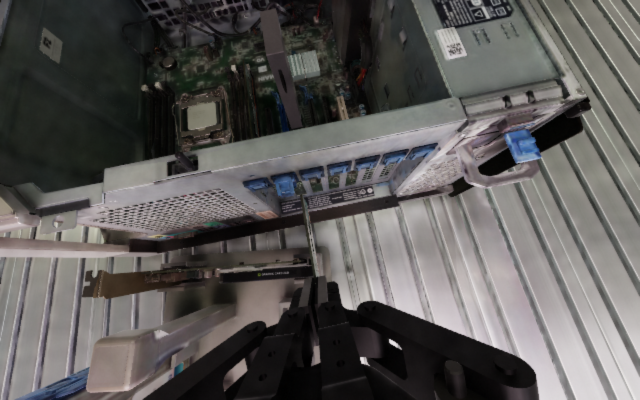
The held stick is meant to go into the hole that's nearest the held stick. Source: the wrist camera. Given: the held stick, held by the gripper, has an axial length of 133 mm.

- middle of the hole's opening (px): (283, 82)
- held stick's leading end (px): (304, 199)
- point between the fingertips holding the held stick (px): (318, 295)
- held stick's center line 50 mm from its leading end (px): (315, 265)
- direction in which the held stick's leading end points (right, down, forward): [-0.18, -0.95, 0.24]
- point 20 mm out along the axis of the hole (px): (286, 98)
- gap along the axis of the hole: 133.6 mm
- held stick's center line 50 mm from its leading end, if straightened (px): (315, 265)
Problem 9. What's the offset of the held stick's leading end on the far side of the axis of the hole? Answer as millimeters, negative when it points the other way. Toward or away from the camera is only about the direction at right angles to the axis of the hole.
-19.3
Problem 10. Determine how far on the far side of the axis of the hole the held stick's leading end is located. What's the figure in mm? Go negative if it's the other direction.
-19.3
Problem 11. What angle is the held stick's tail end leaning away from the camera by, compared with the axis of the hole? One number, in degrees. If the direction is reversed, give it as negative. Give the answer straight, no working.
1.3
